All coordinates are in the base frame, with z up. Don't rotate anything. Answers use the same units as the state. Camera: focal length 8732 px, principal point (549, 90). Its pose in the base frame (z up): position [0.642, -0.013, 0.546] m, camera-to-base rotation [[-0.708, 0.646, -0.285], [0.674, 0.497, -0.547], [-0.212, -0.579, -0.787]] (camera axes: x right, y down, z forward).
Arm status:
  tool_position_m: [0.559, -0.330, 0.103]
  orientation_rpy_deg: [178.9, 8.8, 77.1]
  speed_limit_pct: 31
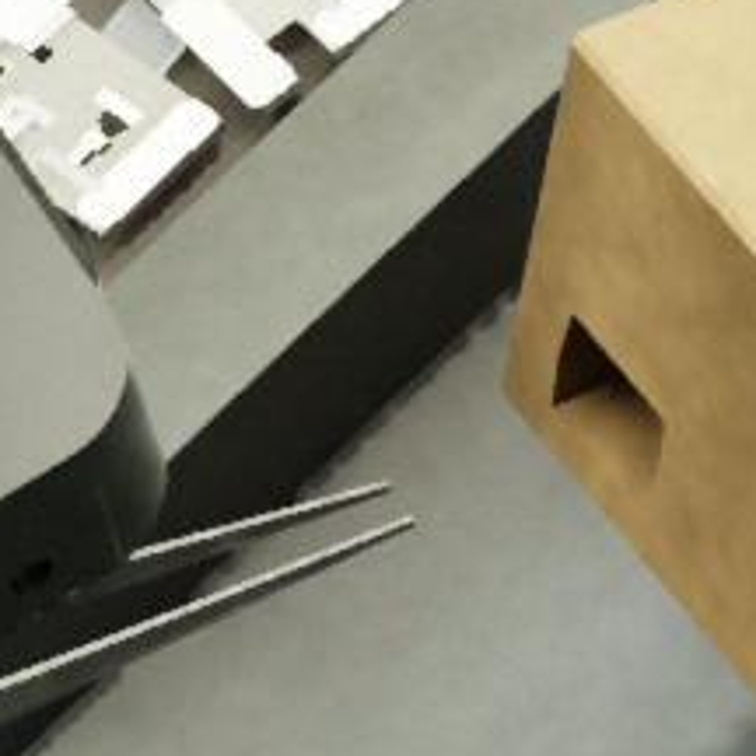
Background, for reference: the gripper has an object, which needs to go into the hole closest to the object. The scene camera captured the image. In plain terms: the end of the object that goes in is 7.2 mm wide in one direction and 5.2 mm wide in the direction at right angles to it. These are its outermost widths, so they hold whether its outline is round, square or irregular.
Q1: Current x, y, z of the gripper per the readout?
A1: [0.559, -0.330, 0.103]
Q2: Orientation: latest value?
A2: [178.9, 8.8, 77.1]
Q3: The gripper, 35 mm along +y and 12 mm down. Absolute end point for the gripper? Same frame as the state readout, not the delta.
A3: [0.559, -0.295, 0.091]
